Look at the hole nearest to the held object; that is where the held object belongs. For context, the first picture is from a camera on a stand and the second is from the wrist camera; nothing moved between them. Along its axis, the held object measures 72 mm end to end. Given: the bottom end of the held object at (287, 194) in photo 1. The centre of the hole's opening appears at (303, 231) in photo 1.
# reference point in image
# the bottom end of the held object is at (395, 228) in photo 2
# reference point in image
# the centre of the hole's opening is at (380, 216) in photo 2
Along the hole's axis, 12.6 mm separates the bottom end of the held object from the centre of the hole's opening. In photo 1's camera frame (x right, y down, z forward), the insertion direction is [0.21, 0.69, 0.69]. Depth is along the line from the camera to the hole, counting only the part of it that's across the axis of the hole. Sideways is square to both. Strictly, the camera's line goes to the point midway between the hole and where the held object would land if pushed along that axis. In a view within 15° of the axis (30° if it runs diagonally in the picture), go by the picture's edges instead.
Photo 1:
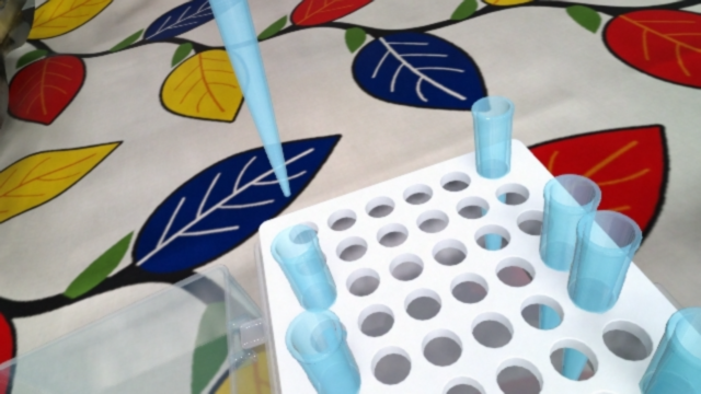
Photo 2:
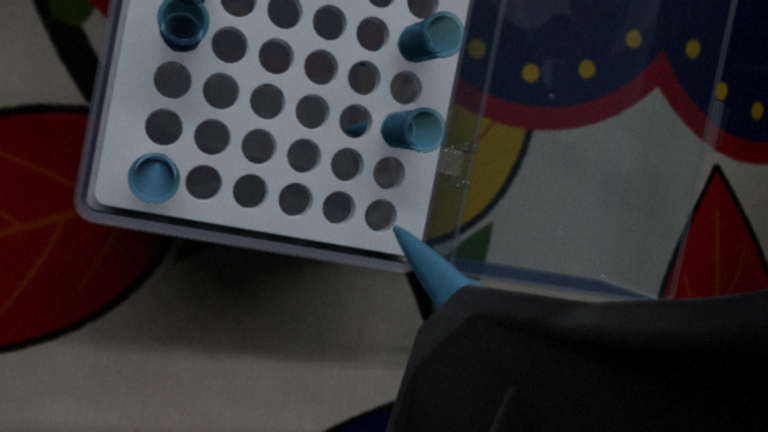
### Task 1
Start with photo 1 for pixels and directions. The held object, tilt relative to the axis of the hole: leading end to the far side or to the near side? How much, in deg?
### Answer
Near side, 8°

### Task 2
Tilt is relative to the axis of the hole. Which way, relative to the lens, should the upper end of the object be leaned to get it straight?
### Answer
Toward the lens

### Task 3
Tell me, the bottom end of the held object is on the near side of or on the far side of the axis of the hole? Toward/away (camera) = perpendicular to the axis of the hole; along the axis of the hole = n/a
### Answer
Far side

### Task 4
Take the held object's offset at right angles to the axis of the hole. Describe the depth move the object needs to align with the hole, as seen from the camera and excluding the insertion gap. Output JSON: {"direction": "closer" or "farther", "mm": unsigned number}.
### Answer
{"direction": "closer", "mm": 1.6}

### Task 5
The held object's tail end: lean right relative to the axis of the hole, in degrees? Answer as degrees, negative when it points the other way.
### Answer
+5

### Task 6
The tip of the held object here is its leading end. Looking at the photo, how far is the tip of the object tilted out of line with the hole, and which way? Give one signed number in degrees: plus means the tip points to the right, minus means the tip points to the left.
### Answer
-5°
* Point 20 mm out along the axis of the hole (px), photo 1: (279, 176)
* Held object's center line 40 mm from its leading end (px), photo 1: (237, 30)
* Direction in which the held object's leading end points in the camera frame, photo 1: [0.17, 0.80, 0.58]
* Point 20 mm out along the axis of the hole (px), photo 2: (407, 224)
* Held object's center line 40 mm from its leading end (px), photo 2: (441, 281)
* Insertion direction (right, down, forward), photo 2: [-0.29, -0.09, 0.95]
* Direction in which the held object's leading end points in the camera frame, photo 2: [-0.18, -0.21, 0.96]
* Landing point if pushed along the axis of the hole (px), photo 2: (380, 222)
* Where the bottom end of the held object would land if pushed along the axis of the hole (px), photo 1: (302, 227)

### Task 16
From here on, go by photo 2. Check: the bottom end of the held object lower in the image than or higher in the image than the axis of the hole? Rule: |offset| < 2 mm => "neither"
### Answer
neither

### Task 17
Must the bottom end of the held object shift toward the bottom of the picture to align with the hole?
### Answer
No
